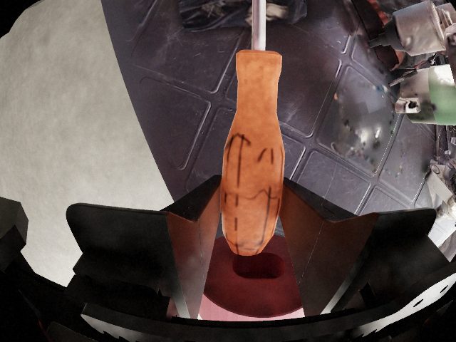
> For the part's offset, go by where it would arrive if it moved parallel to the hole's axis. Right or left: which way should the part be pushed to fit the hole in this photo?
It should be pushed to the right.
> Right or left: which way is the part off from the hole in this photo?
It's off to the left.
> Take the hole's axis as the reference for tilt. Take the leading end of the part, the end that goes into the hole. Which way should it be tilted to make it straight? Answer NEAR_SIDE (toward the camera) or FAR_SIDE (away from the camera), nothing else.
NEAR_SIDE
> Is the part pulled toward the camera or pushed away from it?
pushed
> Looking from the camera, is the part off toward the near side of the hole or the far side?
Far side
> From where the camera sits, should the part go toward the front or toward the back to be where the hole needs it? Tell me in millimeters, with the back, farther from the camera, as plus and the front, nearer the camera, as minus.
-8.2 mm
